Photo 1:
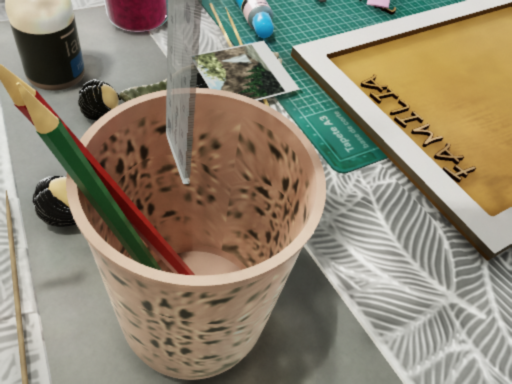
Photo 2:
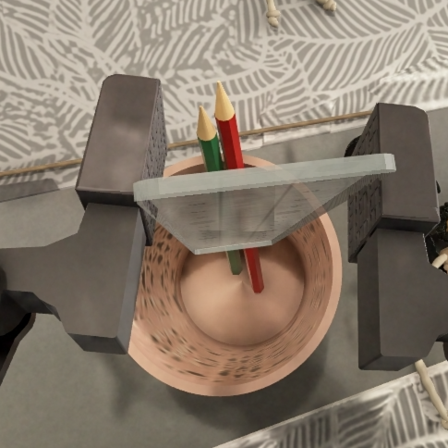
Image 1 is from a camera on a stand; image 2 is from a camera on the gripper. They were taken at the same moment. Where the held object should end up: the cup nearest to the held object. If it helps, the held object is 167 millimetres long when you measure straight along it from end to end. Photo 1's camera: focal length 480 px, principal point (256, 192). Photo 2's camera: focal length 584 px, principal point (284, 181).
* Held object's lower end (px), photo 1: (177, 159)
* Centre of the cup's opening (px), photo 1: (200, 170)
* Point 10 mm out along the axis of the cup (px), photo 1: (201, 151)
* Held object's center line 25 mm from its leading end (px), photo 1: (179, 101)
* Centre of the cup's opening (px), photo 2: (222, 269)
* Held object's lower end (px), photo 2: (233, 247)
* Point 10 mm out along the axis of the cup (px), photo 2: (219, 268)
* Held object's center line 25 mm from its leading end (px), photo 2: (235, 244)
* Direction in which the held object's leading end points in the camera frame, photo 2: [-0.11, 0.16, 0.98]
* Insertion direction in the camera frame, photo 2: [0.00, 0.21, 0.98]
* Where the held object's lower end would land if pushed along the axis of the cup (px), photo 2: (233, 248)
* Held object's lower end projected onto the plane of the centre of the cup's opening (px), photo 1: (177, 163)

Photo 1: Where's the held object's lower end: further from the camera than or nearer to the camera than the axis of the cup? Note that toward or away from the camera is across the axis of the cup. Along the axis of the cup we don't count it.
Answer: Further

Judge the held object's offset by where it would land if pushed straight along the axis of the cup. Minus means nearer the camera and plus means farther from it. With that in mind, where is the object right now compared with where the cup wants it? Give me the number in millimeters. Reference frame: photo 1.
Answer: +3.4 mm

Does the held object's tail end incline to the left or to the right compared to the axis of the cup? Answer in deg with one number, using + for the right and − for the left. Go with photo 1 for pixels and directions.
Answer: 2

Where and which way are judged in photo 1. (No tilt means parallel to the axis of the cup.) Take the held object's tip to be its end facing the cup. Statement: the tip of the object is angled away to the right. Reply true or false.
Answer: false

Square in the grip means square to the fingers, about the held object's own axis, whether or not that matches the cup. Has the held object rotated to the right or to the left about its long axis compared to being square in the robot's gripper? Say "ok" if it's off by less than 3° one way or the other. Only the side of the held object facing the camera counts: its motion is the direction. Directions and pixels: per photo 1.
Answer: Right

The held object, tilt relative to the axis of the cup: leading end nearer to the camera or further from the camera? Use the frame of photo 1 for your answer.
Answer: Nearer

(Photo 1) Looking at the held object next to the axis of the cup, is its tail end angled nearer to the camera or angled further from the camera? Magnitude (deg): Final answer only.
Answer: 6° further

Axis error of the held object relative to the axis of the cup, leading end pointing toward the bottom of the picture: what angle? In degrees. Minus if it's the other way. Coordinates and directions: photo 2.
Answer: -3

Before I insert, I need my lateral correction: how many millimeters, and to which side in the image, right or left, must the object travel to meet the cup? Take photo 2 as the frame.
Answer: 4.5 mm, left

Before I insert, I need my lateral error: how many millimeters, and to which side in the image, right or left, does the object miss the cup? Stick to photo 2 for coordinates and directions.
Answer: 4.5 mm, right
